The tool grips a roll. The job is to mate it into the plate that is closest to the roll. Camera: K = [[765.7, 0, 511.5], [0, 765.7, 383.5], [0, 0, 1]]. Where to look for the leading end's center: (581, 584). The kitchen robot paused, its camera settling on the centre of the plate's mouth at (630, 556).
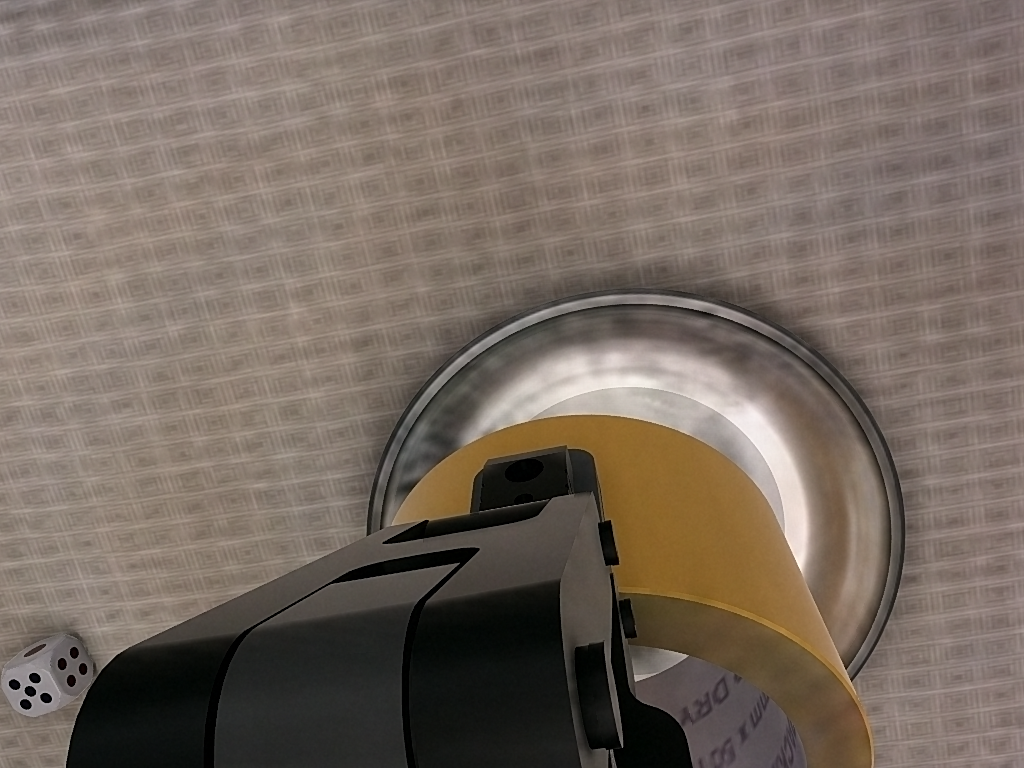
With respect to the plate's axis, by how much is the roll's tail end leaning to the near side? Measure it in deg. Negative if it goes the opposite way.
-15
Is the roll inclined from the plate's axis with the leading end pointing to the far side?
no
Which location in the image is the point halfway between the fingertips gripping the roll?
(548, 538)
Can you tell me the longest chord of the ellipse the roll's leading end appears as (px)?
402 px
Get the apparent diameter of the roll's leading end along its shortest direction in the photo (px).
304 px
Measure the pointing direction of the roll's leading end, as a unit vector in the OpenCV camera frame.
[0.03, -0.47, 0.88]
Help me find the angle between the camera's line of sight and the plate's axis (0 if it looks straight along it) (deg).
26 degrees
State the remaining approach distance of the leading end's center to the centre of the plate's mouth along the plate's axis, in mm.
13.1 mm
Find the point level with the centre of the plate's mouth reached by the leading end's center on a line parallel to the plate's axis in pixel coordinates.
(580, 560)
